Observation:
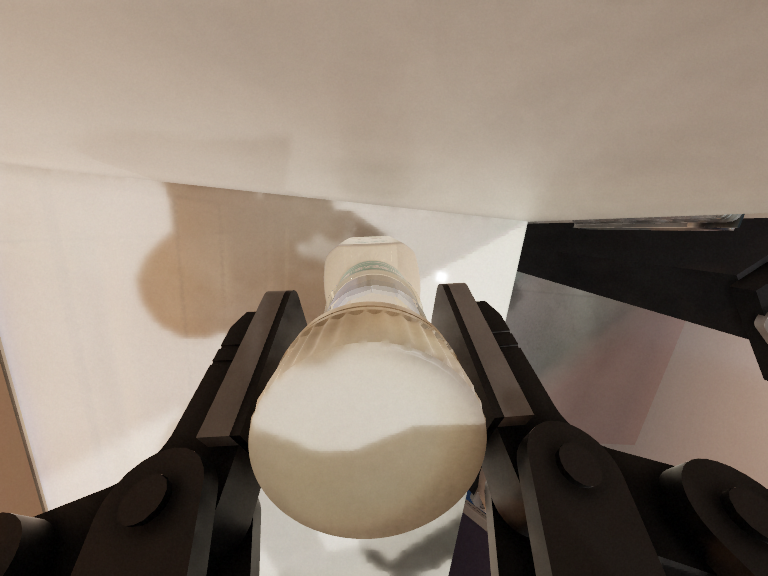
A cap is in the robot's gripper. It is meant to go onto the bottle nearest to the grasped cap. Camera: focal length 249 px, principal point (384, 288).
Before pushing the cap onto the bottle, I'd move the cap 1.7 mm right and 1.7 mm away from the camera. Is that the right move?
Yes. It's already straight, so go ahead.

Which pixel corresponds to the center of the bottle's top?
(375, 337)

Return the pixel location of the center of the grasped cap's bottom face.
(371, 383)

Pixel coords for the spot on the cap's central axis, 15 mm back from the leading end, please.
(371, 433)

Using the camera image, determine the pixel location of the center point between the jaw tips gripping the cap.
(369, 322)

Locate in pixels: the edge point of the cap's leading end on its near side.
(367, 300)

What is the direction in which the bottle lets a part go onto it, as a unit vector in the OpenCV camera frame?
[-0.06, -0.24, 0.97]

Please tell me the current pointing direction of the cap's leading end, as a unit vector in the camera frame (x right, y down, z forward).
[-0.05, -0.22, 0.97]

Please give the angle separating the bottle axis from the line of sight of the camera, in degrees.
25°

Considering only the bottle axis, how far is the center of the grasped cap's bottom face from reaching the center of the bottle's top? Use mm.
28.7 mm
